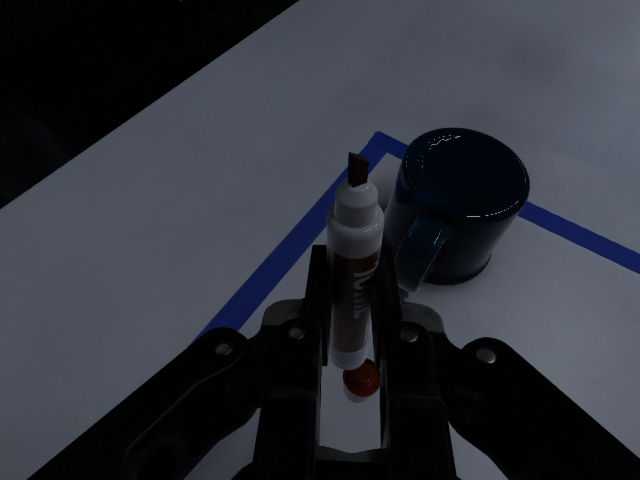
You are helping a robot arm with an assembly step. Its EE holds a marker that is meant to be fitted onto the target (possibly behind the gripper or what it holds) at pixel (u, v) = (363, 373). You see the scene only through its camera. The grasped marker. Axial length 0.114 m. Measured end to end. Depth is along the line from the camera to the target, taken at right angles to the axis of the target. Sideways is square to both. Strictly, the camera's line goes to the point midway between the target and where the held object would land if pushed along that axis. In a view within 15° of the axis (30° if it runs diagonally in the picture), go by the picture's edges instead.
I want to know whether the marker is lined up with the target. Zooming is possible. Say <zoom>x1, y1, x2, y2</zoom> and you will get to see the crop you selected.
<zoom>270, 300, 370, 400</zoom>
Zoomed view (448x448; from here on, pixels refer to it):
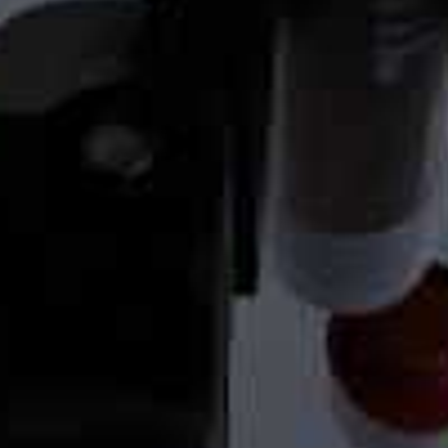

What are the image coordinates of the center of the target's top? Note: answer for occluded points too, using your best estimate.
[419, 327]

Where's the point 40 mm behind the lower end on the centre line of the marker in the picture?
[358, 26]

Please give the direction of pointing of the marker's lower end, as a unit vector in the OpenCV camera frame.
[0.02, 0.65, 0.76]

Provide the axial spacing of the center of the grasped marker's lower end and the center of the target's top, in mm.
10.7 mm

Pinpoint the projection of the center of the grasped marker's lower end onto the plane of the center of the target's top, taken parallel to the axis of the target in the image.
[337, 265]

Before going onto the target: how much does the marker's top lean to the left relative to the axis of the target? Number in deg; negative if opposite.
5

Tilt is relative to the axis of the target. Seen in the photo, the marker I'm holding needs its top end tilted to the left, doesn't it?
No

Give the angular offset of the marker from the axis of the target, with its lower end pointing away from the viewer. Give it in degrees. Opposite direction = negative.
-5

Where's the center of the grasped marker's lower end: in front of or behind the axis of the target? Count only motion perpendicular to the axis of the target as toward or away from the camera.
behind

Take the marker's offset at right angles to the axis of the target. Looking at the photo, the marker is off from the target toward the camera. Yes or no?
No
